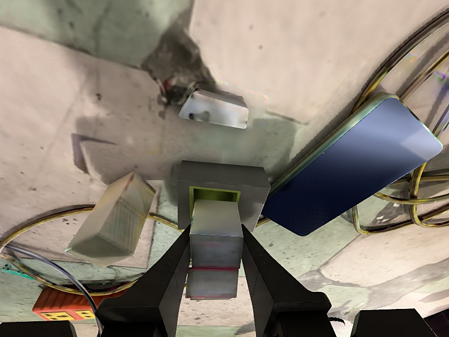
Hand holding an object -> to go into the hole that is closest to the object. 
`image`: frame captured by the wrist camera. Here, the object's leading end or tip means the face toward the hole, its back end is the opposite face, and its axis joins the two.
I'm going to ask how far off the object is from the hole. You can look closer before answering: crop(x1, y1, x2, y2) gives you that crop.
crop(140, 160, 270, 290)
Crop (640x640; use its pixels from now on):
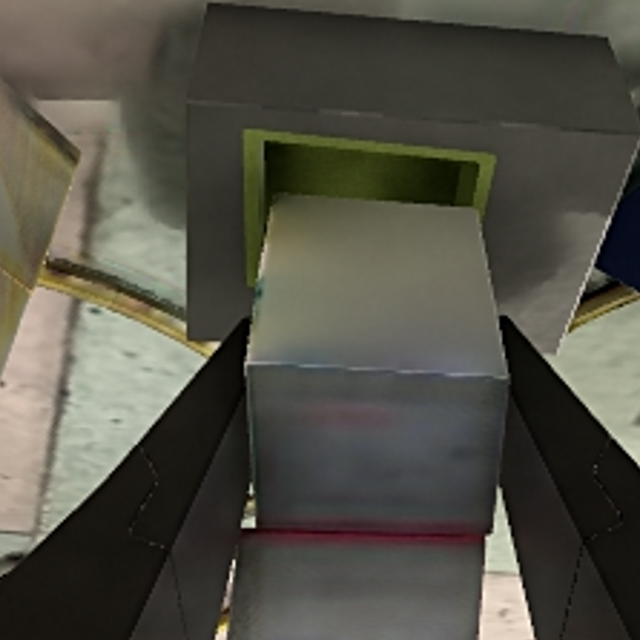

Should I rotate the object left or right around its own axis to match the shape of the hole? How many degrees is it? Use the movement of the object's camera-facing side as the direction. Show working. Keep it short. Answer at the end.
Across its leading end, its midline runs from (273, 268) to (474, 275)
Matched to the hole, that would run from (273, 263) to (473, 280)
So it's rolled about 3° left
Final answer: Right, 3°

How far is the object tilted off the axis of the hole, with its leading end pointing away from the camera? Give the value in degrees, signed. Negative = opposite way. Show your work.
Leading end at (374, 272)
30 mm back along its center line: (374, 392)
If it were straight, that would be at (378, 418)
The difference has a component of 22.0 px closer to the camera
At about 3.53 px/mm, that's 22.0 / 3.53 = 6.2 mm
Its back end leans asin(6.2 / 30) = 12° that way, so its leading end points farther from the camera
Final answer: 12

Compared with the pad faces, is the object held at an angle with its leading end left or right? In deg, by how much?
0°

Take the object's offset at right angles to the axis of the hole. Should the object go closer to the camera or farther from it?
Closer

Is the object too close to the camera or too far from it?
Too far

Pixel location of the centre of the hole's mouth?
(364, 220)

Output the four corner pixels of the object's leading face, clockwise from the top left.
(274, 191), (484, 200), (465, 345), (272, 339)

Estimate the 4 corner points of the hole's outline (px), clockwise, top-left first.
(258, 141), (488, 156), (453, 288), (250, 279)

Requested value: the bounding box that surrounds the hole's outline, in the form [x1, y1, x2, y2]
[250, 141, 488, 288]

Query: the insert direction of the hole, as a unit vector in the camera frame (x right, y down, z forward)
[-0.06, -0.59, 0.81]

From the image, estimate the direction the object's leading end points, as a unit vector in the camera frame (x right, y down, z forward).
[-0.04, -0.41, 0.91]

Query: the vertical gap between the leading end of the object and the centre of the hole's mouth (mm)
11.4 mm

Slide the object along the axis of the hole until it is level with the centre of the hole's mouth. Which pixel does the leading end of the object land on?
(373, 226)
